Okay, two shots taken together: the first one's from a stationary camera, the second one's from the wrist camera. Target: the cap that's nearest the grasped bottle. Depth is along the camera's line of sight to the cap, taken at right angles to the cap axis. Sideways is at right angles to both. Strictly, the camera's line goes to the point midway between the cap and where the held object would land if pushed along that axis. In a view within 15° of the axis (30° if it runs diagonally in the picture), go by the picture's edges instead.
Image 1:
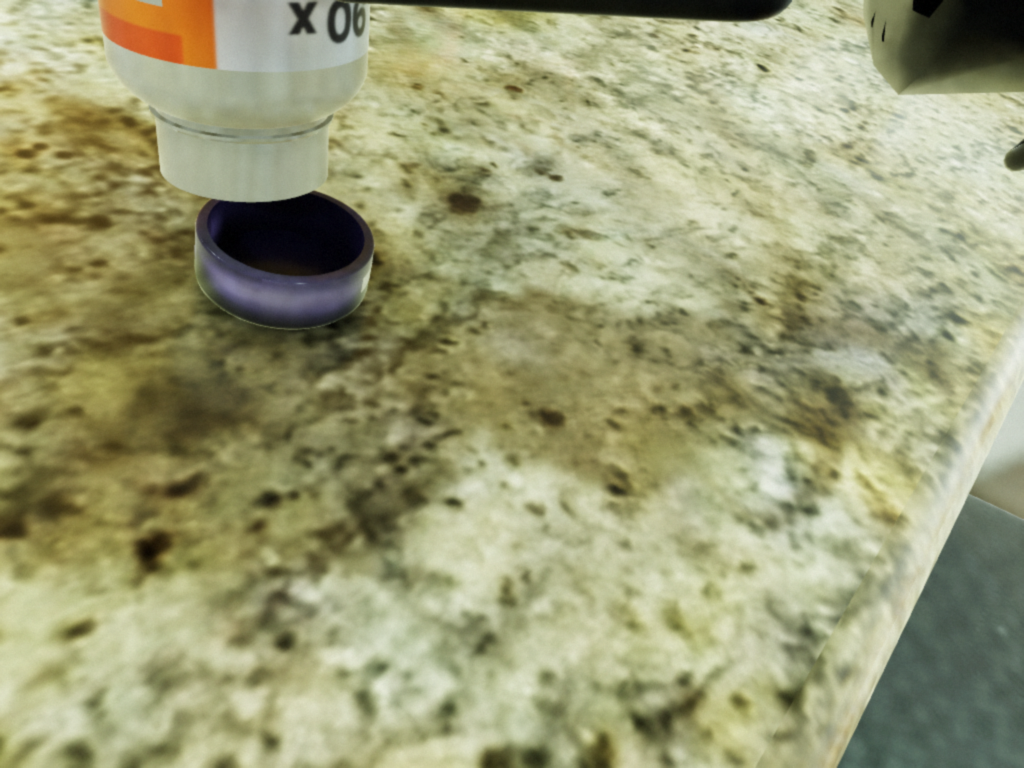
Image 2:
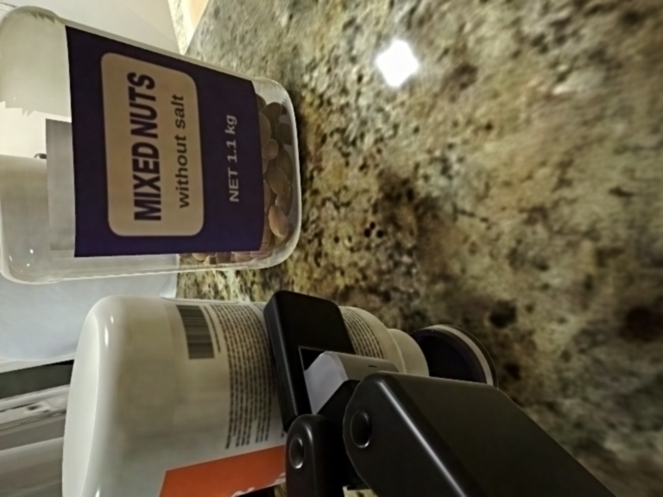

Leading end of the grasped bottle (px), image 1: [246, 168]
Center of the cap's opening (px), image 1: [287, 229]
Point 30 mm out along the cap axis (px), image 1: [300, 108]
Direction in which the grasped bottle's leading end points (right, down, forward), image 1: [-0.13, 0.81, 0.57]
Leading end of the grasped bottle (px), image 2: [392, 374]
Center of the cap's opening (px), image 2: [433, 379]
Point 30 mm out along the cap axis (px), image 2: [383, 402]
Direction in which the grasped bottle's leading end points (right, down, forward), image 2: [0.77, 0.13, 0.62]
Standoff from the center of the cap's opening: 14 mm
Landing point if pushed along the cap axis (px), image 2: [414, 365]
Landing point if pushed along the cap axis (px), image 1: [242, 222]

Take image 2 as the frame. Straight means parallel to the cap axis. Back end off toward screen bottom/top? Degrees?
Toward screen top, 9.4°

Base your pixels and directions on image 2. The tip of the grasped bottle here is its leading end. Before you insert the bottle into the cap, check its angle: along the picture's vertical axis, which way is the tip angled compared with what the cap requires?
Down

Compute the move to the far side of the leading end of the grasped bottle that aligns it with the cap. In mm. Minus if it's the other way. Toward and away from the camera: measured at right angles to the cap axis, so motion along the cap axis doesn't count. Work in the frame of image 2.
-6

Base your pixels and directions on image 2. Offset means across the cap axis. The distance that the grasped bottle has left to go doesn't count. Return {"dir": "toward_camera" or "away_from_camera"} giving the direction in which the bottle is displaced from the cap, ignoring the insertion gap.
{"dir": "away_from_camera"}
